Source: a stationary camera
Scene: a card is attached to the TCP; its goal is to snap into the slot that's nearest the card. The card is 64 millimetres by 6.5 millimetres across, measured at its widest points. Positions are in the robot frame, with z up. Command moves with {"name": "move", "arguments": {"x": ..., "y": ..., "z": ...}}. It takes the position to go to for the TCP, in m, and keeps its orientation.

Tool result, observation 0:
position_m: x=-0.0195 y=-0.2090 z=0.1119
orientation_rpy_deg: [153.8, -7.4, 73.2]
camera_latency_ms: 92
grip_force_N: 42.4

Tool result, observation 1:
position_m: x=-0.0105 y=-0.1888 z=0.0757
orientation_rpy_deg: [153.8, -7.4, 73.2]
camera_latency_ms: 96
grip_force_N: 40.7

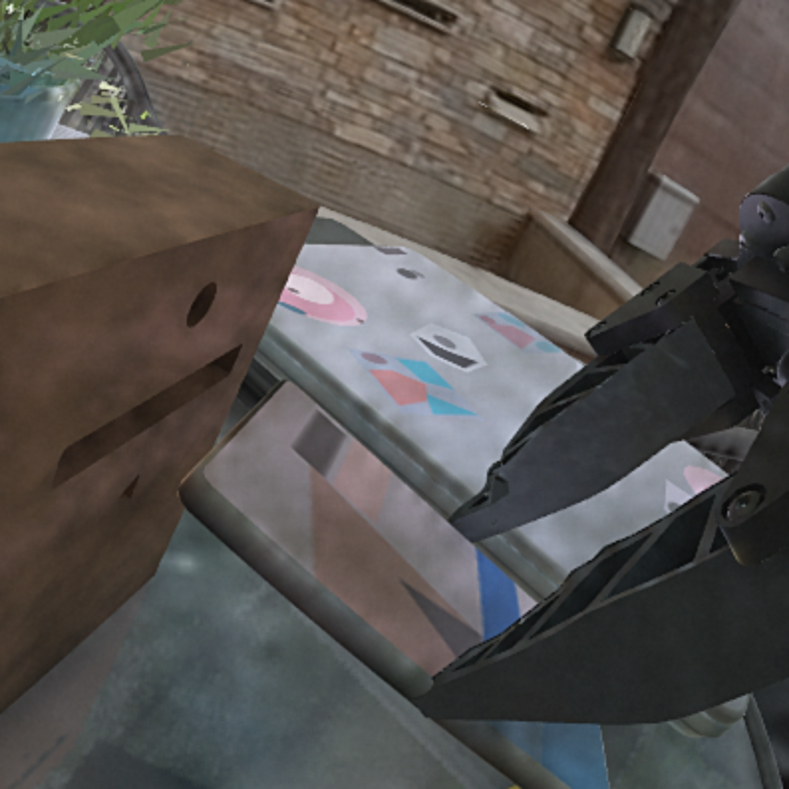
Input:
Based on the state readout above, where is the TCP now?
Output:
x=-0.0105 y=-0.1888 z=0.0757
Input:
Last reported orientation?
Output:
[153.8, -7.4, 73.2]
